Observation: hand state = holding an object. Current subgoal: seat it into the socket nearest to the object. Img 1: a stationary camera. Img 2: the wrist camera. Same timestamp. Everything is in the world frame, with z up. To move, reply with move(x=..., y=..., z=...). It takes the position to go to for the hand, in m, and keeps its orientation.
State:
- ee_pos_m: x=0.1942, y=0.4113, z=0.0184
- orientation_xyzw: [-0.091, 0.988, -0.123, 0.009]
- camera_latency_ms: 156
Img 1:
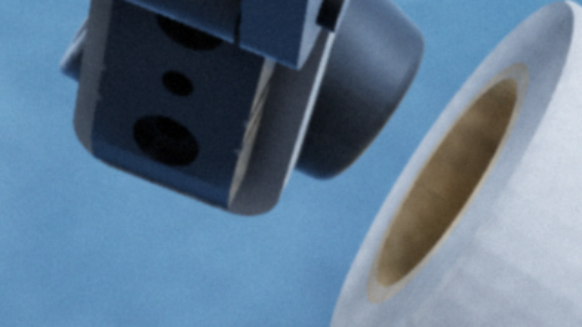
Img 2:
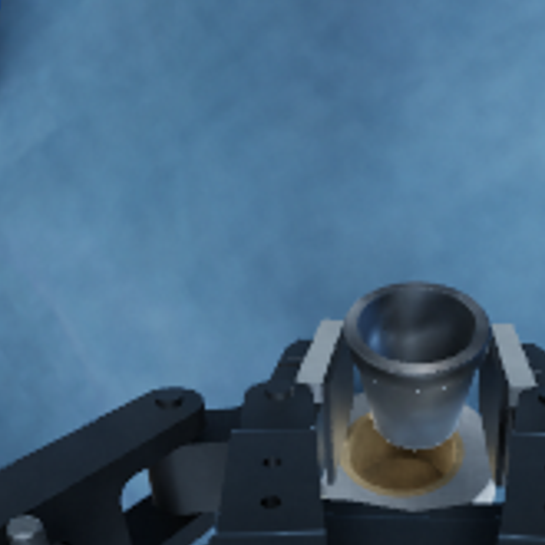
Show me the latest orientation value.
[-0.091, 0.988, -0.123, 0.009]
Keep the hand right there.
move(x=0.1942, y=0.4113, z=0.0184)
